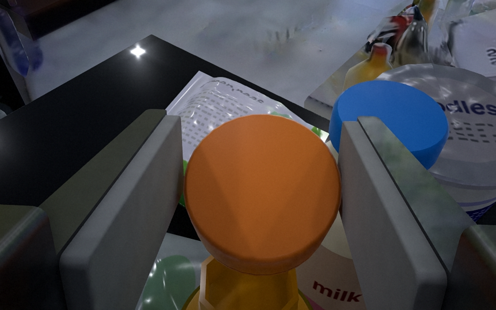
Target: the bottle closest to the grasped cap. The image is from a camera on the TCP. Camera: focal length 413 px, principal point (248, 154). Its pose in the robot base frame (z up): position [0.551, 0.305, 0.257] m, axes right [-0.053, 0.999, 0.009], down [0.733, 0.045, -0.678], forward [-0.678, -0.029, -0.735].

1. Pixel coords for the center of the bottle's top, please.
(248, 280)
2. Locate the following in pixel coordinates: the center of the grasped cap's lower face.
(261, 206)
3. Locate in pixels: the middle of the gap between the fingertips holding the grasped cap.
(259, 155)
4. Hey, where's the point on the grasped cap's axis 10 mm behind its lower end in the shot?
(261, 193)
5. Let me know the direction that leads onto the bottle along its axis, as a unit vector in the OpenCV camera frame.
[-0.01, 0.68, 0.73]
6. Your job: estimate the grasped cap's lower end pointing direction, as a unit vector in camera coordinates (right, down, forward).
[0.02, 0.40, 0.92]
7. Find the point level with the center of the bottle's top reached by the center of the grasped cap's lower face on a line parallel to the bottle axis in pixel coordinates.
(258, 250)
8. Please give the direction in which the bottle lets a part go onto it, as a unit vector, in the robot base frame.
[0.00, 0.00, -1.00]
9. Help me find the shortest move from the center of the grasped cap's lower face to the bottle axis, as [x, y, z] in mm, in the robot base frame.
[9.0, -2.3, 0.0]
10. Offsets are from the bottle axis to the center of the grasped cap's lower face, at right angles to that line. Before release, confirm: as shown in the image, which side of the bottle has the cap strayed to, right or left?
Right
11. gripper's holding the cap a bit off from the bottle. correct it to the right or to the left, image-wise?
to the left
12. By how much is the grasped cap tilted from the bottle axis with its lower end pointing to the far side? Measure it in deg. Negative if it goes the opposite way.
19
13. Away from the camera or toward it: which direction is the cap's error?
Away from the camera.
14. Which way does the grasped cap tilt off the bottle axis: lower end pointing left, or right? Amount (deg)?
0°
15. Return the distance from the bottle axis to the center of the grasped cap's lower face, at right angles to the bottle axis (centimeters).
0.9
